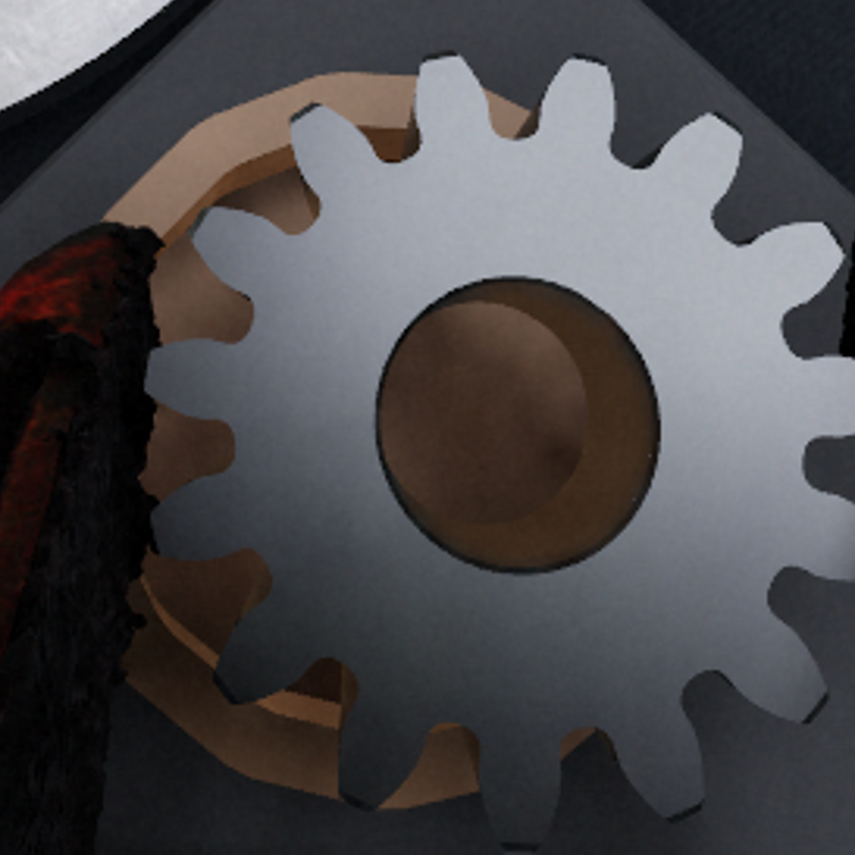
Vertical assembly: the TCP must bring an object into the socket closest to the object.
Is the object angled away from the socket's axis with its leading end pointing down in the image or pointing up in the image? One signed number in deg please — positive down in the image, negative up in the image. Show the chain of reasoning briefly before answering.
Leading end at (480, 411)
20 mm back along its center line: (508, 419)
If it were straight, that would be at (555, 403)
The difference has a component of 16.0 px down in the image
At about 17.82 px/mm, that's 16.0 / 17.82 = 0.9 mm
Its back end leans asin(0.9 / 20) = 3° that way, so its leading end points up in the image
So: -3
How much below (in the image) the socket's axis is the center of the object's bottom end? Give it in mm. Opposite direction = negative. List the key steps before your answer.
Leading end at (480, 411), socket at (394, 412)
Gap along the axis ≈ 15.6 mm
Pushed straight in, it lands at (437, 415)
Its miss has a component of 2.7 px down in the image
Scale that way ≈ 12.93 px/mm
Offset = 2.7 / 12.93 = 0.2 mm
So: +0.2
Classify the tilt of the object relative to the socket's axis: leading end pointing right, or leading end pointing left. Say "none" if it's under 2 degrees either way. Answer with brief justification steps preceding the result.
Leading end at (480, 411)
20 mm back along its center line: (508, 419)
If it were straight, that would be at (555, 403)
The difference has a component of 47.5 px left
At about 16.65 px/mm, that's 47.5 / 16.65 = 2.9 mm
Its back end leans asin(2.9 / 20) = 8° that way, so its leading end points right
So: right
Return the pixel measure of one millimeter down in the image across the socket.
12.9
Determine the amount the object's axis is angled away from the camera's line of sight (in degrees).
5
